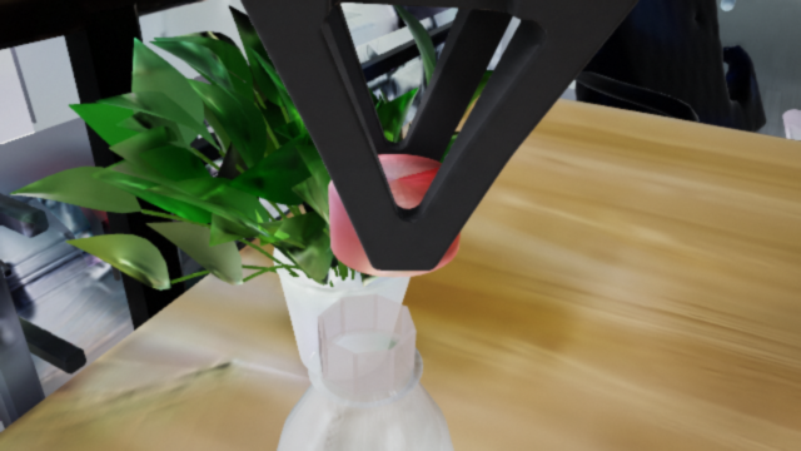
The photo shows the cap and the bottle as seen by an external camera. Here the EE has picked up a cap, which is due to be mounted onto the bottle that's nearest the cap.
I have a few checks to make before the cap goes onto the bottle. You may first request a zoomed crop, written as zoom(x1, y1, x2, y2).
zoom(190, 120, 480, 410)
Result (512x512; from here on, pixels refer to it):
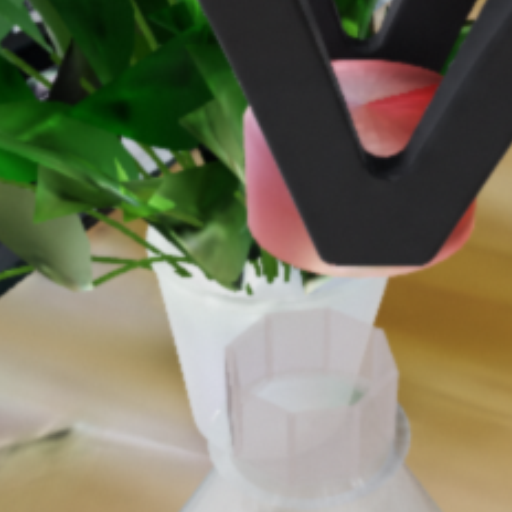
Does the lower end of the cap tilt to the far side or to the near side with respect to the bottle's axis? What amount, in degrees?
0°
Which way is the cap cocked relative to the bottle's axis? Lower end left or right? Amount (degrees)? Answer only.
0°
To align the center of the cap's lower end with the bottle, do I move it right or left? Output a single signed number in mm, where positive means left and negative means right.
7
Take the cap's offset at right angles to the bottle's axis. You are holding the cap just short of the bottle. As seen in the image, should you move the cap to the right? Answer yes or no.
No
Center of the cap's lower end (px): (361,212)
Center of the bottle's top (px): (310,358)
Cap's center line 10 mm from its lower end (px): (363,151)
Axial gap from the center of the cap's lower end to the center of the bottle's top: 26 mm
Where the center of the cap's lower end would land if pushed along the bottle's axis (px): (356,356)
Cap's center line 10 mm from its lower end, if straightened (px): (363,151)
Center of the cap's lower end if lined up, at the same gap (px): (311,214)
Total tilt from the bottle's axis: 0°
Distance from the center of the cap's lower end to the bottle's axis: 7 mm
